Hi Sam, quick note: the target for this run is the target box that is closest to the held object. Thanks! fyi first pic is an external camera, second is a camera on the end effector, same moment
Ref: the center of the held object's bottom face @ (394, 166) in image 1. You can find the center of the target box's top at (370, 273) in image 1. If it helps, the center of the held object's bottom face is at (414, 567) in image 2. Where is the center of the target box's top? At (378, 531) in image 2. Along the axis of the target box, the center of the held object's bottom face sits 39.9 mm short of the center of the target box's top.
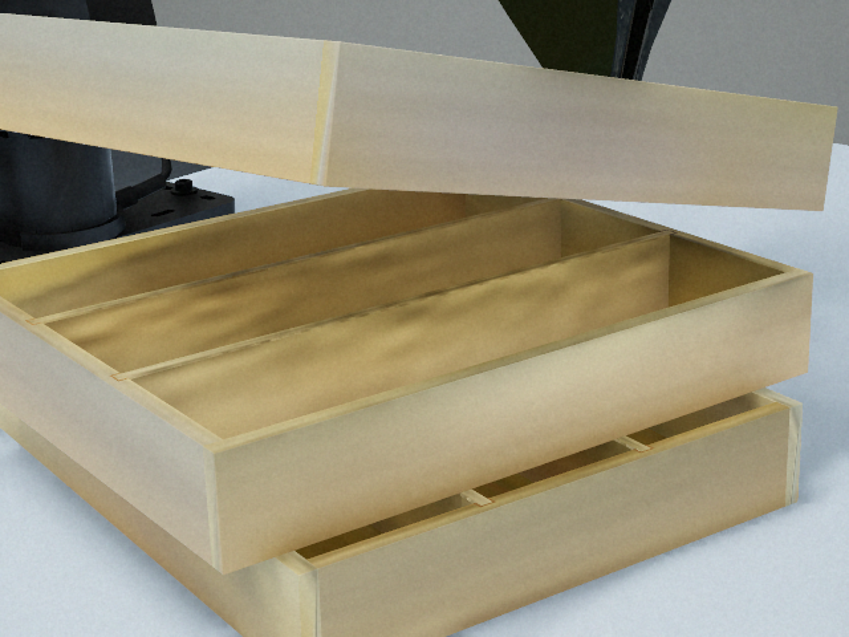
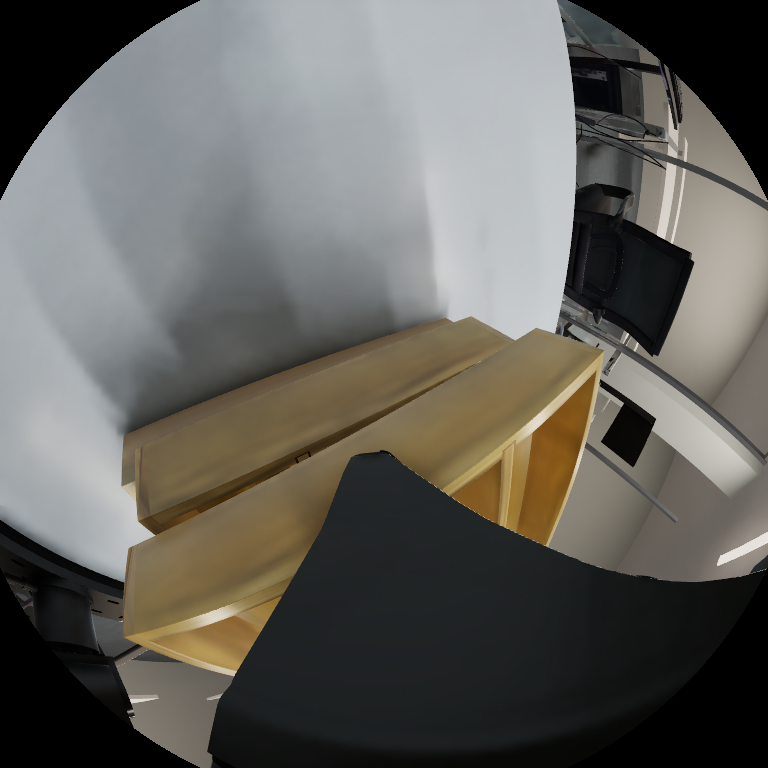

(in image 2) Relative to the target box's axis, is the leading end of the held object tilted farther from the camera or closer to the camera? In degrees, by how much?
14 deg farther
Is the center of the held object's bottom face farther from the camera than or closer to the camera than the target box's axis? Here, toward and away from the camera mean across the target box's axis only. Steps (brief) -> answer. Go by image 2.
Image 2: leading end at (414, 567), target box at (378, 531)
Image 1: leading end at (394, 166), target box at (370, 273)
Let g be the gap along the axis, d the offset away from image 2's camera, and s the offset to the right in image 2
s ≈ 4.0 mm
In image 2 it looks 34.5 mm out along the axis: 0.95 g + 0.31 d = 34.5
In image 1 it looks 10.3 mm across the axis (right is positive): -0.69 d + 0.72 s = 10.3
Solving: g = 39.8 mm, d = -10.8 mm
Final answer: Closer
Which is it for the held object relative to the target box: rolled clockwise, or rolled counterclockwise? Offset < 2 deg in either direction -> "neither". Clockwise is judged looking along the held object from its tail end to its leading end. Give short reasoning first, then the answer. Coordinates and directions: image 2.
Across its leading end, its midline runs from (279, 636) to (525, 480)
Matched to the target box, that would run from (269, 631) to (522, 492)
So it's rolled about 8° counterclockwise
Final answer: Counterclockwise
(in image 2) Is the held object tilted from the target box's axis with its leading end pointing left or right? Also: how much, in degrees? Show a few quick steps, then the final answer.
Leading end at (414, 567)
10 mm back along its center line: (422, 577)
If it were straight, that would be at (423, 578)
The difference has a component of 0.6 px left
At about 1.52 px/mm, that's 0.6 / 1.52 = 0.4 mm
Its tail end leans asin(0.4 / 10) = 2° that way, so its leading end points right
Final answer: 2 deg right
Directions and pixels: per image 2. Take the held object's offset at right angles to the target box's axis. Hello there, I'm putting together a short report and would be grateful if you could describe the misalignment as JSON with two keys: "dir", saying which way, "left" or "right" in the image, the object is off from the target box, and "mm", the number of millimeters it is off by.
{"dir": "right", "mm": 4.0}
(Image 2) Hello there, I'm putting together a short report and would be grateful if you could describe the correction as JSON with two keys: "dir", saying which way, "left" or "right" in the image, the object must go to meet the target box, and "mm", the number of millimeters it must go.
{"dir": "left", "mm": 4.0}
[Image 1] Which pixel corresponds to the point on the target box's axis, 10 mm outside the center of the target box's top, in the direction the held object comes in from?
(369, 248)
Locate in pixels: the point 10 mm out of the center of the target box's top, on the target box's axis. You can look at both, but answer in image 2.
(385, 541)
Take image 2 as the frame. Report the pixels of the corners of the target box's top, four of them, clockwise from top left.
(136, 521), (518, 340), (450, 521), (297, 616)
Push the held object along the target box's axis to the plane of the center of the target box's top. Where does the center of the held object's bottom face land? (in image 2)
(379, 524)
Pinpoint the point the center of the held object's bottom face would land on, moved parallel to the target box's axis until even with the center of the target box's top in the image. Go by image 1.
(397, 268)
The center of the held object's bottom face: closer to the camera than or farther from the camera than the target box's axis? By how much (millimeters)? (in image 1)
5.0 mm farther
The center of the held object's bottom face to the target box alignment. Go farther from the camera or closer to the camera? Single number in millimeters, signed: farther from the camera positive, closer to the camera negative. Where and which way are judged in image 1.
-5.0
